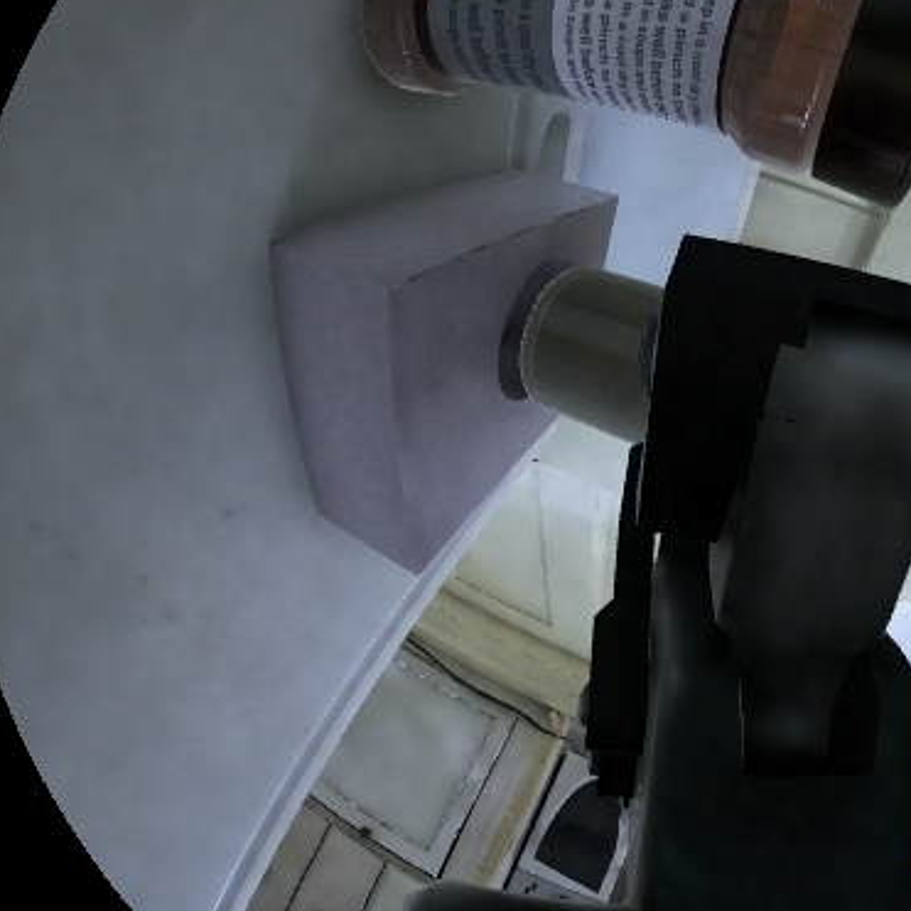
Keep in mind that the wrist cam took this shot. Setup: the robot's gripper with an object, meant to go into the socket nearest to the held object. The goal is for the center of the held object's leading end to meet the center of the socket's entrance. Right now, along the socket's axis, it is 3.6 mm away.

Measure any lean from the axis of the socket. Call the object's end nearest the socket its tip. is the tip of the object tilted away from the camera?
yes
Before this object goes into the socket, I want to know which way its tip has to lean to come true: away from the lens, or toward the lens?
Toward the lens
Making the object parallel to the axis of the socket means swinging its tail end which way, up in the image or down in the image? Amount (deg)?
down, 0.8°
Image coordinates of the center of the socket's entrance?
(540, 328)
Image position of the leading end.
(558, 333)
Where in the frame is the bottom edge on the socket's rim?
(515, 401)
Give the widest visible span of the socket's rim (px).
155 px
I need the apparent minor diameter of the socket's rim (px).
62 px
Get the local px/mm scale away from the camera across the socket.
1.4
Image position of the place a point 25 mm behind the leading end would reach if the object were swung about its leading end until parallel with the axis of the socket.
(634, 362)
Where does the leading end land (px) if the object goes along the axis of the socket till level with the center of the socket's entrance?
(547, 330)
